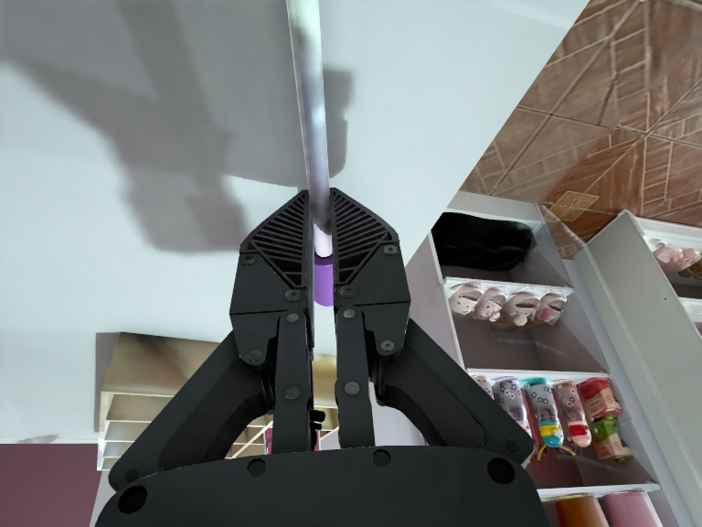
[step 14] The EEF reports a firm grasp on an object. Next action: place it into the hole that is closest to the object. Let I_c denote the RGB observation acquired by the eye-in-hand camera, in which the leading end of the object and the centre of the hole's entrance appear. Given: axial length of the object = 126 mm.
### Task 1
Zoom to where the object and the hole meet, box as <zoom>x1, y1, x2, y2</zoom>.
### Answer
<zoom>290, 200, 390, 300</zoom>
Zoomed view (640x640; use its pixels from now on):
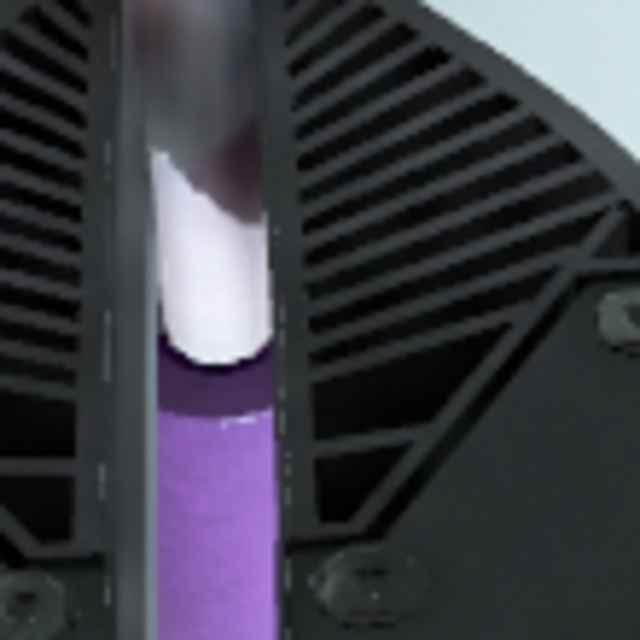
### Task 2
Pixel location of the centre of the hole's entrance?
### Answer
[219, 313]
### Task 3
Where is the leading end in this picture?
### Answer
[221, 333]
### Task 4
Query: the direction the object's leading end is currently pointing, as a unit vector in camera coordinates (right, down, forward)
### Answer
[0.00, 0.57, 0.82]
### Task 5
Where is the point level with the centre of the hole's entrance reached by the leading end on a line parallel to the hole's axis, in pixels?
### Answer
[222, 339]
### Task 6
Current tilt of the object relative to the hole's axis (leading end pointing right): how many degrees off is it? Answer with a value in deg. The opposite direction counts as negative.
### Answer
-1
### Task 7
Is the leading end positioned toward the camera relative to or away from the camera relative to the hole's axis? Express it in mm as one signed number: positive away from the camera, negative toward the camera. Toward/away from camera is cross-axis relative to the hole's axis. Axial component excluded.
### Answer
-2.6
